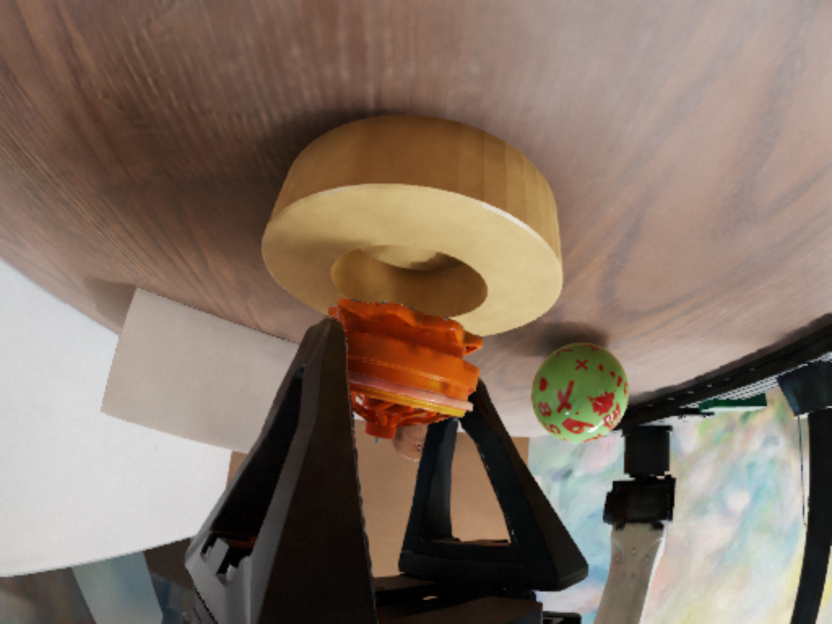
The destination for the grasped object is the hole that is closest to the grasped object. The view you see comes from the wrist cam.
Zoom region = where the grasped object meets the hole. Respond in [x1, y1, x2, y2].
[230, 150, 570, 490]
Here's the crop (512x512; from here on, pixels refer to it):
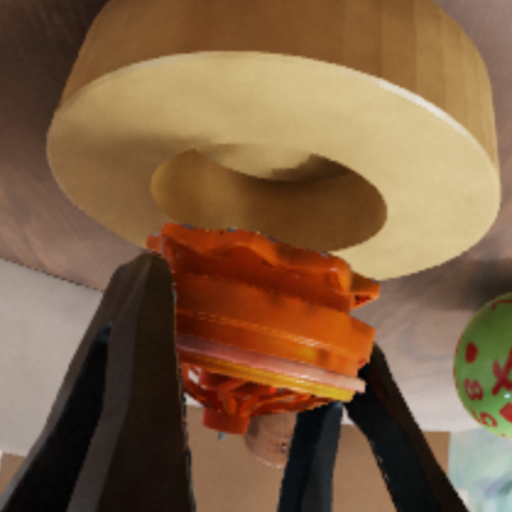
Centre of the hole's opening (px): (267, 208)
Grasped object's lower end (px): (263, 263)
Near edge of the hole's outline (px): (276, 145)
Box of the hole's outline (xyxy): [151, 143, 387, 254]
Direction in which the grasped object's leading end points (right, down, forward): [0.22, -0.94, 0.25]
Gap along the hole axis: 15 mm
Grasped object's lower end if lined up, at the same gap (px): (259, 269)
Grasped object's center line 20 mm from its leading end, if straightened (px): (250, 356)
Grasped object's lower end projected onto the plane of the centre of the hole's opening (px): (271, 201)
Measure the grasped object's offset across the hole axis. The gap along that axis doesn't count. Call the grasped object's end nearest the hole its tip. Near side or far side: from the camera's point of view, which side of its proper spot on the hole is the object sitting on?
Near side
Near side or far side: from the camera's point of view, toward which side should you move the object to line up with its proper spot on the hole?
Far side
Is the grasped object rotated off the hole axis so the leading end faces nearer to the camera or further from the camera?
Nearer
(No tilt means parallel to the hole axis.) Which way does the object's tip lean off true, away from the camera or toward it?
Toward
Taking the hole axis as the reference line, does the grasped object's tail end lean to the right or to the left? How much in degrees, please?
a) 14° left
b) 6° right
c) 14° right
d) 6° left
d
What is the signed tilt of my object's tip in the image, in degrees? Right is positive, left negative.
6°
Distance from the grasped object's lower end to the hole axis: 4 mm
